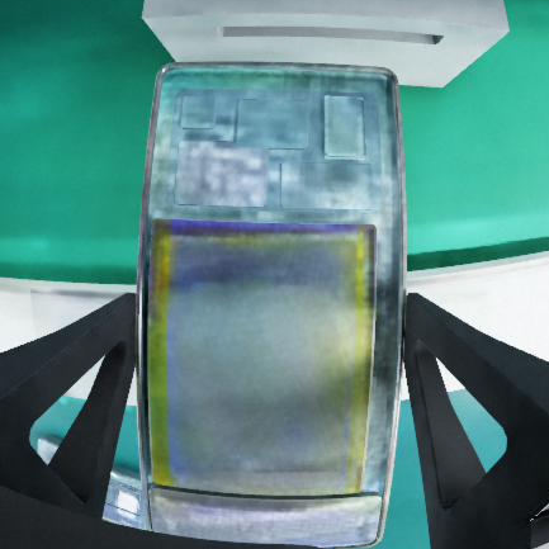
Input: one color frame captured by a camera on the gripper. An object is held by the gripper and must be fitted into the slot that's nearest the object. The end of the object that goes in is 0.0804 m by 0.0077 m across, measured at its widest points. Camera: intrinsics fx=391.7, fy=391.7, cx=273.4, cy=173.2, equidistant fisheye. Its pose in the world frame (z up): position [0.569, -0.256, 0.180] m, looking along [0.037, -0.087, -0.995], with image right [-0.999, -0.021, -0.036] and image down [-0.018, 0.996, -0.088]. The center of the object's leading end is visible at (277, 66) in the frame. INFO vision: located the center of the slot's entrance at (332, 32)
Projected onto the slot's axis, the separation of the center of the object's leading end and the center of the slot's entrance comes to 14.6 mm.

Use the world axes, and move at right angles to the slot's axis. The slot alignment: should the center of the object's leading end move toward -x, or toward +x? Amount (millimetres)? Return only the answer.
-x, 19 mm

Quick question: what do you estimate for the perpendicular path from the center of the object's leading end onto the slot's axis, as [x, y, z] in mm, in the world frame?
[-18.7, 0.1, -3.2]

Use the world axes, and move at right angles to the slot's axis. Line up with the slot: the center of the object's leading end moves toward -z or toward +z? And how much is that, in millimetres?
-z, 3 mm

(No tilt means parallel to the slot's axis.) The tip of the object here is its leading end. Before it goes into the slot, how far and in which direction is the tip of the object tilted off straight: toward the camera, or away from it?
8° away from the camera

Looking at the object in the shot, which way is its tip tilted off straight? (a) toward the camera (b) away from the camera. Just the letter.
b

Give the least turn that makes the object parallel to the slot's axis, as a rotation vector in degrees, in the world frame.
[-8, 0, 0]

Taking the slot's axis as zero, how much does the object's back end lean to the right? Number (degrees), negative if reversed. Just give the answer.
0

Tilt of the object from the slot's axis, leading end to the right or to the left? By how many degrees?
0 degrees

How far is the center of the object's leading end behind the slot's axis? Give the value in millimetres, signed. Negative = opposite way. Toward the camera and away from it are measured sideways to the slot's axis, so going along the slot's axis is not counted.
-4

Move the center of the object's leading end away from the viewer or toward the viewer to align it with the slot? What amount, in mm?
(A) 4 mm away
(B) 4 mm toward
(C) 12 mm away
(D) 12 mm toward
A

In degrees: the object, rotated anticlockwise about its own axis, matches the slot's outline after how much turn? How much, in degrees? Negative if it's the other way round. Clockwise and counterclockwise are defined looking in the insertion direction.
2

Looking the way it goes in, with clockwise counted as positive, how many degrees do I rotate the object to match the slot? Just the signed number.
-2

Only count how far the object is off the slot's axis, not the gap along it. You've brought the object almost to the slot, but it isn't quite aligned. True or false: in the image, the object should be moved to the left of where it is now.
False

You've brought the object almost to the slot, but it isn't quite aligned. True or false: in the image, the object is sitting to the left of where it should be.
True
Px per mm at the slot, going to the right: 2.8
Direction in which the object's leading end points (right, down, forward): [0.03, -0.97, 0.22]
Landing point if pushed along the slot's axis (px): (278, 27)
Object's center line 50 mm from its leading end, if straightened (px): (274, 218)
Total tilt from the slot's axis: 8 degrees
